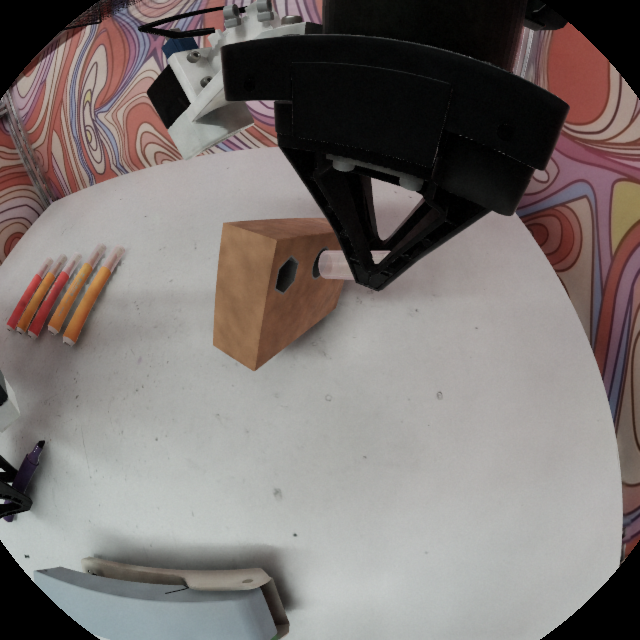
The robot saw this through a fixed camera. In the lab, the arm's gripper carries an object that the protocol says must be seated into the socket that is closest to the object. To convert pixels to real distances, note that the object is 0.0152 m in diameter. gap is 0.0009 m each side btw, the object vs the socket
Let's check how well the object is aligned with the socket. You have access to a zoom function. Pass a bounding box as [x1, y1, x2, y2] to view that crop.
[280, 220, 380, 320]
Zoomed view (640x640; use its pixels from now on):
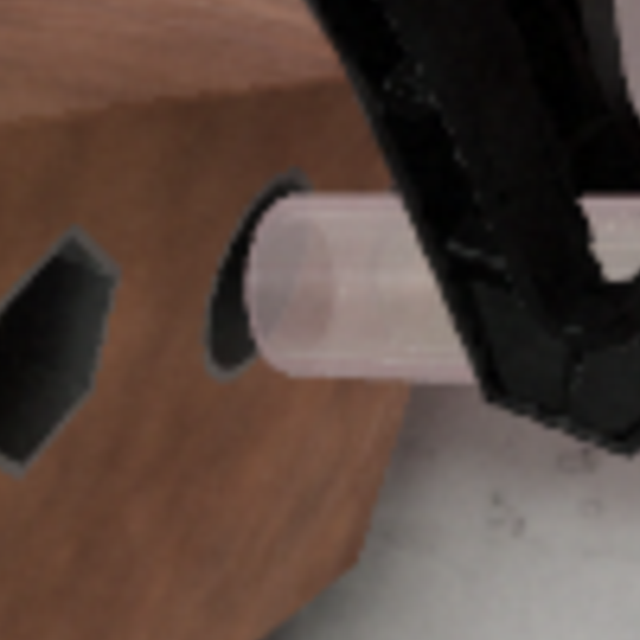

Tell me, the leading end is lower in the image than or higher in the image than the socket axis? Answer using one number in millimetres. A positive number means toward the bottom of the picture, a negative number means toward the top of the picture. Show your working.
Leading end at (294, 285), socket at (260, 276)
Gap along the axis ≈ 3.1 mm
Pushed straight in, it lands at (262, 273)
Its miss has a component of 3.5 px toward the top of the picture
Scale that way ≈ 11.76 px/mm
Offset = 3.5 / 11.76 = 0.3 mm
Final answer: -0.3

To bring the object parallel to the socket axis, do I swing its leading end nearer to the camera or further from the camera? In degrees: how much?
Nearer, 14°

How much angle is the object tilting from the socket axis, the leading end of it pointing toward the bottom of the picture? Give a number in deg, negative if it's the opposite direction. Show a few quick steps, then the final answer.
Leading end at (294, 285)
10 mm back along its center line: (399, 287)
If it were straight, that would be at (401, 327)
The difference has a component of 36.6 px toward the top of the picture
At about 12.17 px/mm, that's 36.6 / 12.17 = 3.0 mm
Its tail end leans asin(3.0 / 10) = 17° that way, so its leading end points toward the bottom of the picture
Final answer: 17
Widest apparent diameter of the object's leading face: 179 px
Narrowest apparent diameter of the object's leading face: 96 px
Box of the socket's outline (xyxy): [208, 180, 309, 369]
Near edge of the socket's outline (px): (224, 262)
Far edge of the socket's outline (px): (293, 288)
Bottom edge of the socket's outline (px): (223, 369)
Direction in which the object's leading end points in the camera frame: [-0.84, -0.12, 0.54]
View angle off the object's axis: 58°
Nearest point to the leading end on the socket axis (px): (292, 288)
